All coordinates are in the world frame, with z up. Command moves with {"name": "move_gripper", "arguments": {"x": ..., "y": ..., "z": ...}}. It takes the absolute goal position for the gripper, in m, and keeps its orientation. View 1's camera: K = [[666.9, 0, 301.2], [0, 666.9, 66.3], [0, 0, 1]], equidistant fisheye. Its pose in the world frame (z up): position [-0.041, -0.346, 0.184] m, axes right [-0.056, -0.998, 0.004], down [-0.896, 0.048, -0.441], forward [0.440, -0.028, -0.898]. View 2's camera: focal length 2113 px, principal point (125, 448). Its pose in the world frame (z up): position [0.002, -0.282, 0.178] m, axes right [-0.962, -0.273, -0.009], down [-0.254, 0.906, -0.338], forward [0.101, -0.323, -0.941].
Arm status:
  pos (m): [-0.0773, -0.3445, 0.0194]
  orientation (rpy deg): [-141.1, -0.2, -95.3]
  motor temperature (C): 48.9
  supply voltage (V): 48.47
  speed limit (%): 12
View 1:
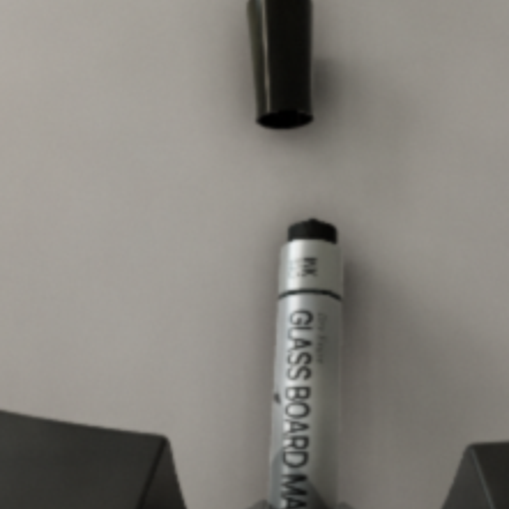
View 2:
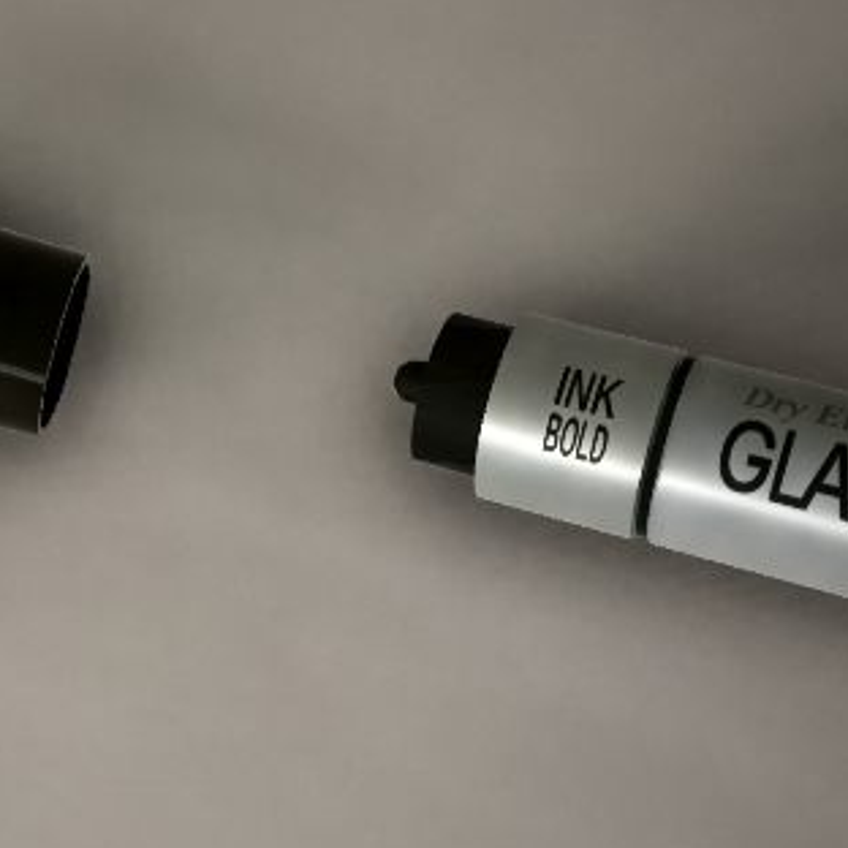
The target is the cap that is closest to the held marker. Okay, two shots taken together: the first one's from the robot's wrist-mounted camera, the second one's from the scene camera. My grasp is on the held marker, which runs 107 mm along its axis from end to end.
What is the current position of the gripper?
[-0.0773, -0.3445, 0.0194]

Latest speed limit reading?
12%

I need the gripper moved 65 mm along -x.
{"name": "move_gripper", "arguments": {"x": -0.1423, "y": -0.3445, "z": 0.0194}}
